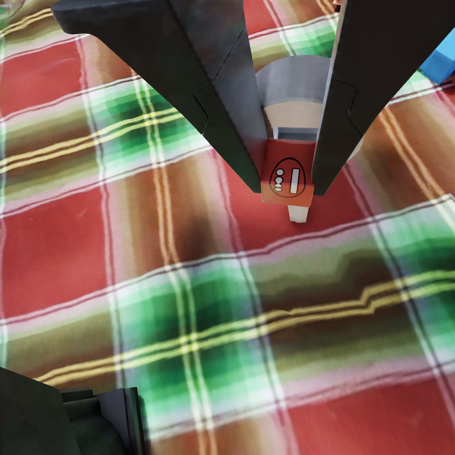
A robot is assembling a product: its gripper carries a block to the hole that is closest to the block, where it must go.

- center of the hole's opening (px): (298, 142)
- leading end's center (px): (291, 152)
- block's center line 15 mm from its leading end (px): (287, 189)
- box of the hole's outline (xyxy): [272, 126, 326, 156]
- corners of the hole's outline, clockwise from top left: (272, 126), (326, 128), (322, 156), (275, 154)
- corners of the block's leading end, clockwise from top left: (267, 137), (319, 141), (314, 166), (268, 162)
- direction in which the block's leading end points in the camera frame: [0.17, -0.93, 0.32]
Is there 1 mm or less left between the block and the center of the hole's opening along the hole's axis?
no
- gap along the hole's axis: 0.57 cm
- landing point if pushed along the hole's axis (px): (293, 139)
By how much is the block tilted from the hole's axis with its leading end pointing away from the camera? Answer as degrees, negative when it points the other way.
-1
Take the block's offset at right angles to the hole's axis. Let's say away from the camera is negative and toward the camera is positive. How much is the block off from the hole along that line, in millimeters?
+1.5 mm
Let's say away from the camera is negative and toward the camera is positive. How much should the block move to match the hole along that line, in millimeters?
-1.5 mm
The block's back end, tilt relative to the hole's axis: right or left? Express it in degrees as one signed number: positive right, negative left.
0
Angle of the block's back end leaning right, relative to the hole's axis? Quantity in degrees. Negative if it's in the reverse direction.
0
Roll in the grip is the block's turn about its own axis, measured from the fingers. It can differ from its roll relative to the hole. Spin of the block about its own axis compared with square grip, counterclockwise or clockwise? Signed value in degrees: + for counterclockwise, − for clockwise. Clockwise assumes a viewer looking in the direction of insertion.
-6
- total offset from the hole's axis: 0.26 cm
